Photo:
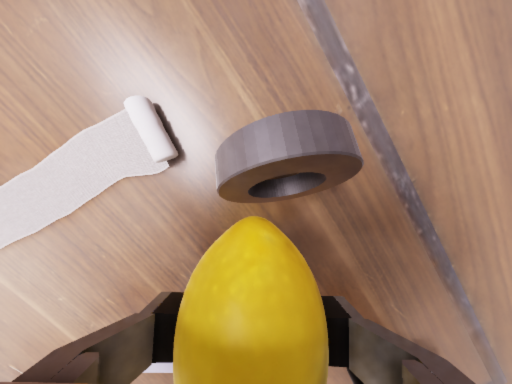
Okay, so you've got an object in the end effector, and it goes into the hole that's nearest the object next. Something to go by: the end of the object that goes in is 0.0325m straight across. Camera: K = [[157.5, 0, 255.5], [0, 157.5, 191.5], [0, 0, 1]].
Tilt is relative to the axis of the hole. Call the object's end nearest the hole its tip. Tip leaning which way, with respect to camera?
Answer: Toward the camera.

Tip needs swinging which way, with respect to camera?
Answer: Away from the camera.

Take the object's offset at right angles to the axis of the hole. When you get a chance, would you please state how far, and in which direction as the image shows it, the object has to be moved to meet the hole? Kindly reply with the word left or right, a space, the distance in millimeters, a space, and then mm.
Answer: right 15.9 mm

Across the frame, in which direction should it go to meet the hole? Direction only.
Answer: right

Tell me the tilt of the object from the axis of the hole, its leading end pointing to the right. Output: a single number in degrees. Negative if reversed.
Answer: 10.3

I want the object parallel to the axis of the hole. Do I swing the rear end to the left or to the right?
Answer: right
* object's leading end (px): (254, 216)
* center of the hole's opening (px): (285, 187)
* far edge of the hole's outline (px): (283, 196)
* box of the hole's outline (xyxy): [248, 172, 326, 197]
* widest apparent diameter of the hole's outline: 80 px
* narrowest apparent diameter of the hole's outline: 21 px
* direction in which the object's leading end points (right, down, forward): [0.02, -1.00, 0.05]
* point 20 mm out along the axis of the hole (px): (294, 233)
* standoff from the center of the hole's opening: 10.4 mm
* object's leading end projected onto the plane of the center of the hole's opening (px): (251, 193)
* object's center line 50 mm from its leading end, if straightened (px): (273, 353)
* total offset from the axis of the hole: 15.9 mm
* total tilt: 15.2°
